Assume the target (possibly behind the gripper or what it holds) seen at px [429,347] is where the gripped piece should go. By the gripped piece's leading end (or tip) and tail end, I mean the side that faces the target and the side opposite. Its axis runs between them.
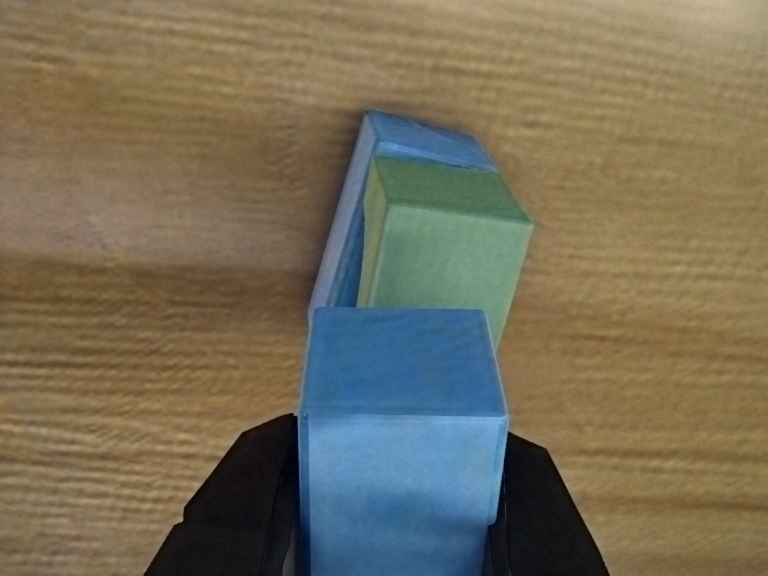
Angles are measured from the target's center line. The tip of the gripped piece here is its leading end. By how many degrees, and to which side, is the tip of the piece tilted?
7° to the right
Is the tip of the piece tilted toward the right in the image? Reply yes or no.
yes
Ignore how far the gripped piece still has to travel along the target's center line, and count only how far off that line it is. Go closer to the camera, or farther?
Closer.
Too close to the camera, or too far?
Too far.
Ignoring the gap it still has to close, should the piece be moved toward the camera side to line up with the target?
Yes
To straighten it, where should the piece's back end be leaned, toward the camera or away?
It should be leaned toward the camera.
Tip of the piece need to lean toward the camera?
No
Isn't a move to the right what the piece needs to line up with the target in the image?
Yes
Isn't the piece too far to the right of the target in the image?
No
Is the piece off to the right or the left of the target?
It's off to the left.
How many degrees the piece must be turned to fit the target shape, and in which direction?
10° clockwise
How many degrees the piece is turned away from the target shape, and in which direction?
10° counterclockwise
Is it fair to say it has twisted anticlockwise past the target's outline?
Yes
